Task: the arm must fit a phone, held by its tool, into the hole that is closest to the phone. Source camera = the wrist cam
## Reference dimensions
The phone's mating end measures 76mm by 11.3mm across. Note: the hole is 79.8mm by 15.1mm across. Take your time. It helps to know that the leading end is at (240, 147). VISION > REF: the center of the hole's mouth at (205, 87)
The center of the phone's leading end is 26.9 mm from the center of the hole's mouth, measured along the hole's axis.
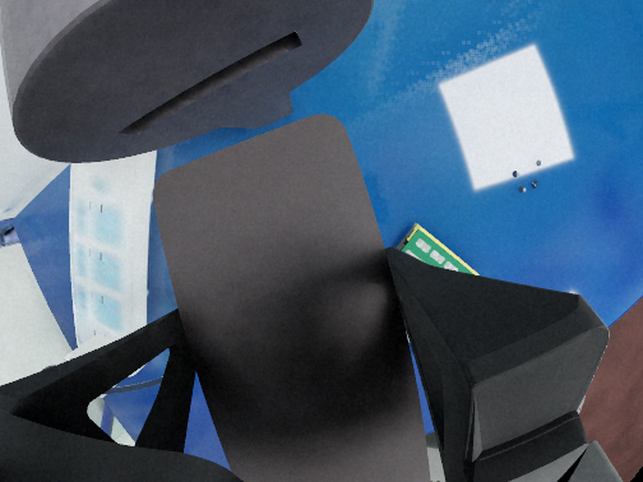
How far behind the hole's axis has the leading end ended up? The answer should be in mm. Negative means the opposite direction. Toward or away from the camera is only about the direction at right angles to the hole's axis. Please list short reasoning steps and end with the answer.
Leading end at (240, 147), hole at (205, 87)
Gap along the axis ≈ 26.9 mm
Pushed straight in, it lands at (213, 84)
Its miss has a component of 0.5 px away from the viewer
Scale that way ≈ 0.91 px/mm
Offset = 0.5 / 0.91 = 0.5 mm
Final answer: 0.5

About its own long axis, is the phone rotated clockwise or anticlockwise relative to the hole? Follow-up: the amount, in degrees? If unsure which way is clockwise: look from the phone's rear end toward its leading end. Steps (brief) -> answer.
Across its leading end, its midline runs from (165, 177) to (327, 115)
Matched to the hole, that would run from (166, 177) to (326, 115)
So it's rolled about 1° clockwise
Final answer: clockwise, 1°

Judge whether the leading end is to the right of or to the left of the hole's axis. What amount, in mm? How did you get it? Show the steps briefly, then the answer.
Leading end at (240, 147), hole at (205, 87)
Gap along the axis ≈ 26.9 mm
Pushed straight in, it lands at (213, 84)
Its miss has a component of 8.1 px to the right
Scale that way ≈ 2.61 px/mm
Offset = 8.1 / 2.61 = 3.1 mm
Final answer: right, 3.1 mm

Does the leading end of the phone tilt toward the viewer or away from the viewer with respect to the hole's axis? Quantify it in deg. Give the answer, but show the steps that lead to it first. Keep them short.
If it were straight, the phone would be seen about 81° from end-on
It's seen about 71° from end-on
Its rear end leans 81 - 71 = 10° toward the viewer, so its leading end points away from the viewer
Final answer: away, 10°

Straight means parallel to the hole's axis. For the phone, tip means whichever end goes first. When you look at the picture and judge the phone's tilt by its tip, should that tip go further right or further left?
The tip should go further left.
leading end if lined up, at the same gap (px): (232, 151)
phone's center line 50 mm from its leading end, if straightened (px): (293, 272)
